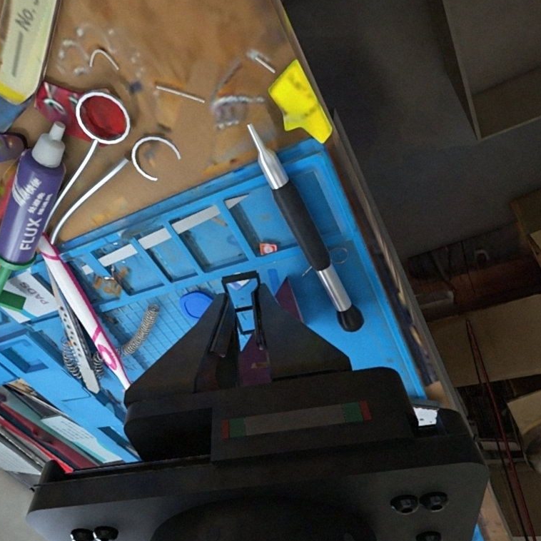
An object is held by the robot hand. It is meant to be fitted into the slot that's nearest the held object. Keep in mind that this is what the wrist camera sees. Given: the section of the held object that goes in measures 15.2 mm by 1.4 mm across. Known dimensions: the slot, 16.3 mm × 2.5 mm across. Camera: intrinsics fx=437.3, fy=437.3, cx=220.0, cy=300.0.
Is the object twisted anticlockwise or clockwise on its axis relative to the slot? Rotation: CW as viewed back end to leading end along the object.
Anticlockwise
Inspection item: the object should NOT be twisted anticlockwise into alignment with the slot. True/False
True
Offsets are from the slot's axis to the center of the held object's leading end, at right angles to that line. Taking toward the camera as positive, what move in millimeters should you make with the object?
4.5 mm
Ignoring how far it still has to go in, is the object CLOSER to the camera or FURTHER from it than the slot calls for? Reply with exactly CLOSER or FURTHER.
FURTHER
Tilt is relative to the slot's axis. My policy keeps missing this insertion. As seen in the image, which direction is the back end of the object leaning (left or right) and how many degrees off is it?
Right, 7 degrees
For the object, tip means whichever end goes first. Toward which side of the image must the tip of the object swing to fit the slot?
Right
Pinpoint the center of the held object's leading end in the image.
[256, 332]
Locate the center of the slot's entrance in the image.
[270, 364]
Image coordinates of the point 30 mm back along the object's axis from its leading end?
[241, 279]
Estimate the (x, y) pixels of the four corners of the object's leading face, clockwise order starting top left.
[240, 333], [271, 328], [271, 330], [240, 335]
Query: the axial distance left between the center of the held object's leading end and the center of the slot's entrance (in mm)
18.1 mm
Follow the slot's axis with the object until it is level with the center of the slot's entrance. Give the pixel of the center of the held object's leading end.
[268, 357]
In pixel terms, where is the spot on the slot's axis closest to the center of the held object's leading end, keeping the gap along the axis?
[258, 338]
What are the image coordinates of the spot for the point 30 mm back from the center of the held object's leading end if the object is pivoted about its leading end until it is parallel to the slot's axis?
[232, 282]
